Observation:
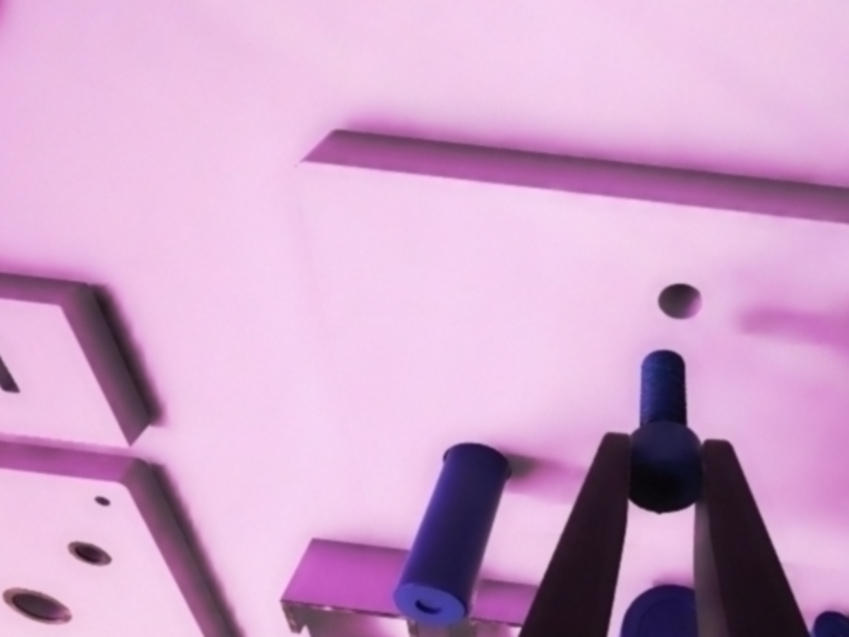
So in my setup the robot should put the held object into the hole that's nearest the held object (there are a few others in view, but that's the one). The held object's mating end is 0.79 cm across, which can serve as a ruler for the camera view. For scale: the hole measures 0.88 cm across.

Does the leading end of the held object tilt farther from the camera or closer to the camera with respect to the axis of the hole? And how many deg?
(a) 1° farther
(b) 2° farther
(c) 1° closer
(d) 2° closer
b
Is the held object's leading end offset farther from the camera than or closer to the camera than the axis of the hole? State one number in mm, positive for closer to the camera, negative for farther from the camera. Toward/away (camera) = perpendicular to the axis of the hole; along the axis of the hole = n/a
-2
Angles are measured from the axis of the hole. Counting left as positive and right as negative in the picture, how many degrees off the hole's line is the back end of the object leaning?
-4°
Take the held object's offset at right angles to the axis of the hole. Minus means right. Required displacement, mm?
-2 mm
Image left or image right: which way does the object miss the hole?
Image left
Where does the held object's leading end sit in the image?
[663, 364]
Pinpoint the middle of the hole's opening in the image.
[680, 302]
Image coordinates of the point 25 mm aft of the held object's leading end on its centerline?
[663, 472]
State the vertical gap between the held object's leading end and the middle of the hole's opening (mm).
16 mm
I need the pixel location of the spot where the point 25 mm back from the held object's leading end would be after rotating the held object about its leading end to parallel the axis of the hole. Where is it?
[652, 476]
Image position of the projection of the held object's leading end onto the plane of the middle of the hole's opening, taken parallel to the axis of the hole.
[668, 310]
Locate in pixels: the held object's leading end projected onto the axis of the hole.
[677, 355]
